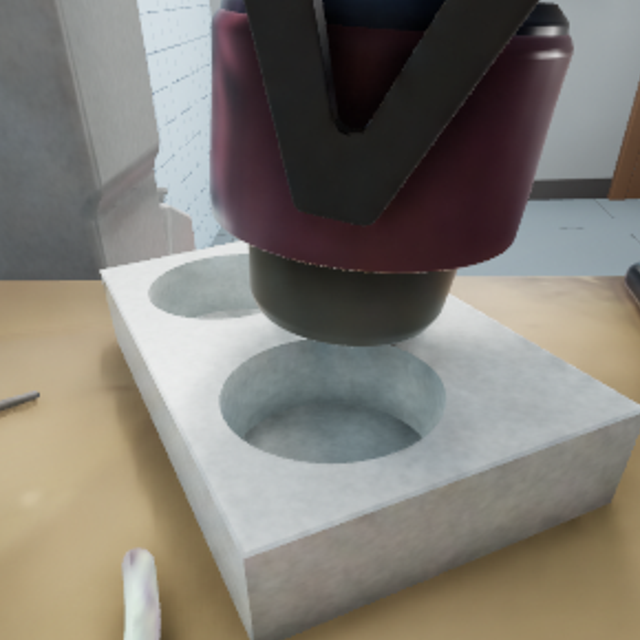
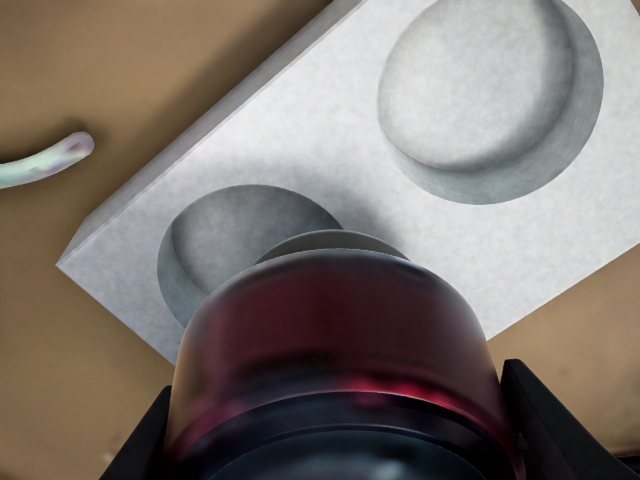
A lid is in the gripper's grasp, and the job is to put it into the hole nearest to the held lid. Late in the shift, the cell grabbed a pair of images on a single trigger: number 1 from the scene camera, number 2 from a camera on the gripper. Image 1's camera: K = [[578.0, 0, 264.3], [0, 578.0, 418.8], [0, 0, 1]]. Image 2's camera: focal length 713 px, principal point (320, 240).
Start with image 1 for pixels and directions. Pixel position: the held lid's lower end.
(343, 304)

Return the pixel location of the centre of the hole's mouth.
(330, 390)

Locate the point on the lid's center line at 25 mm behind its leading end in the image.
(358, 206)

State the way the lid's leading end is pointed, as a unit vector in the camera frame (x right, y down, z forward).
[-0.06, 0.79, 0.61]

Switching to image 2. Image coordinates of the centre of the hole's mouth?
(258, 277)

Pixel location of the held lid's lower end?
(332, 301)

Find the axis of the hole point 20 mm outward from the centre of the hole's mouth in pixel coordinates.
(253, 318)

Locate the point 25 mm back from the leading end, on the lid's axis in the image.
(337, 372)

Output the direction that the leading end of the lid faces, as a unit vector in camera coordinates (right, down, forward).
[-0.03, -0.57, 0.82]

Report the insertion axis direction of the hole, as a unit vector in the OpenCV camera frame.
[-0.01, -0.47, 0.88]

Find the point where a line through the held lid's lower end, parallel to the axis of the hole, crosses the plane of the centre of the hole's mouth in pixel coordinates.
(330, 273)

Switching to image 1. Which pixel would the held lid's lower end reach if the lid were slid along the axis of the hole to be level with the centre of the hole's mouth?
(342, 351)

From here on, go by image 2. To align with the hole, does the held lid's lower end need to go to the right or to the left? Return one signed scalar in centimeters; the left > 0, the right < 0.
2.0

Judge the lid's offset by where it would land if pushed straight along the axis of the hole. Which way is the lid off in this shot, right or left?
It's off to the right.

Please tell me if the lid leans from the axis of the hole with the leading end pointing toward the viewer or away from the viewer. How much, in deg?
7° toward

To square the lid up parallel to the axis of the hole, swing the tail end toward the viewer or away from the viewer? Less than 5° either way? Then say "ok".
Toward

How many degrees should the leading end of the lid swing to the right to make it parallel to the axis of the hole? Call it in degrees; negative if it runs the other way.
1

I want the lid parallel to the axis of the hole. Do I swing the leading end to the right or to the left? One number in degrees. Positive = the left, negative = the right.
-1

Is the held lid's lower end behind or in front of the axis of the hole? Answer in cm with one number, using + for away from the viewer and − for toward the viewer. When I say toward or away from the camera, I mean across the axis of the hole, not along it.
-0.2

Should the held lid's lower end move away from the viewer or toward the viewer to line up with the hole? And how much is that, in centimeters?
0.2 cm away

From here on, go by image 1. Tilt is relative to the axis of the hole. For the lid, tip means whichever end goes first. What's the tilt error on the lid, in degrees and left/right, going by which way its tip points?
7° left

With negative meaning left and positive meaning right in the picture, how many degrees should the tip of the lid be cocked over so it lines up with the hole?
7°
